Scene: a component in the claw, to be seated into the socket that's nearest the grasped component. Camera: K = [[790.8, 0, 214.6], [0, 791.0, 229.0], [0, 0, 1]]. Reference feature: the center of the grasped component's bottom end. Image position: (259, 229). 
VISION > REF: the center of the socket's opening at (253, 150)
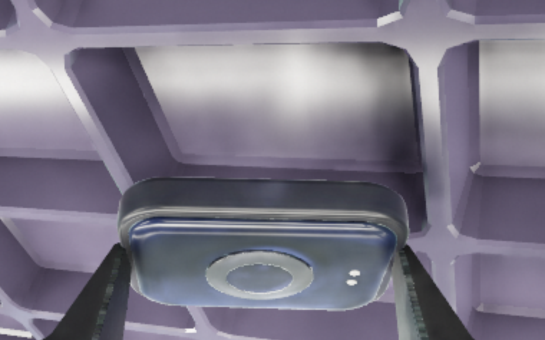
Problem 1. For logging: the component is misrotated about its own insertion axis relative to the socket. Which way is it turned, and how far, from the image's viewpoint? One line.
clockwise 16 degrees
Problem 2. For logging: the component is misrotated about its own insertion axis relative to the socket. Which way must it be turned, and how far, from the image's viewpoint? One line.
counterclockwise 16 degrees
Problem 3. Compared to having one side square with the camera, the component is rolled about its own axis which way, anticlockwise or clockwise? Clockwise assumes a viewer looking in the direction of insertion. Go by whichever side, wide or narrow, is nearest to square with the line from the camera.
clockwise
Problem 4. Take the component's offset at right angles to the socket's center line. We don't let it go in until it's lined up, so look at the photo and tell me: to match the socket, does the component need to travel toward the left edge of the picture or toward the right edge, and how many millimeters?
Toward the left edge, 6 mm
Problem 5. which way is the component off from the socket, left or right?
right
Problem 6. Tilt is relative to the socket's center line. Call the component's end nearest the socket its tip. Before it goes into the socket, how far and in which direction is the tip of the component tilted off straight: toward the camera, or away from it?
2° toward the camera
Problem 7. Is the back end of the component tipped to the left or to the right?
right
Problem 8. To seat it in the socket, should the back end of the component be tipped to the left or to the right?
left
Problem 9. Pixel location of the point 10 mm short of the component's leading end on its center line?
(259, 275)
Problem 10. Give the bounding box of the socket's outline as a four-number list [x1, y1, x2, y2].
[55, 42, 431, 240]
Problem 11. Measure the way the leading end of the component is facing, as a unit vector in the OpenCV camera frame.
[0.04, -0.87, 0.49]
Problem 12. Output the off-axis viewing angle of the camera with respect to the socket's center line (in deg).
52
